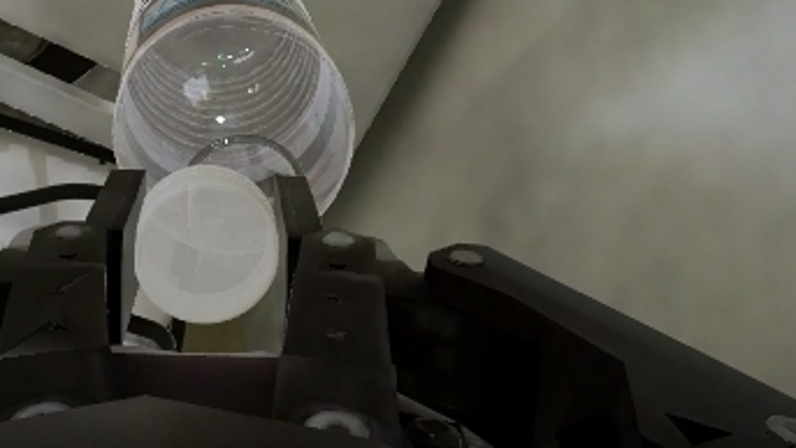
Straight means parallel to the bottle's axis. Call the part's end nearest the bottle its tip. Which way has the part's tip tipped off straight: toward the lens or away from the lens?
Away from the lens, by 12.0°.
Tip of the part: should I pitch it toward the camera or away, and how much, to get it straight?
Toward, 12.0°
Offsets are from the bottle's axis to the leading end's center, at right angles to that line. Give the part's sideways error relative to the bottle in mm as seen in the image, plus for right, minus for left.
-9.0 mm
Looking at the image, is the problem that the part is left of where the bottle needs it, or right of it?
It's left of it.
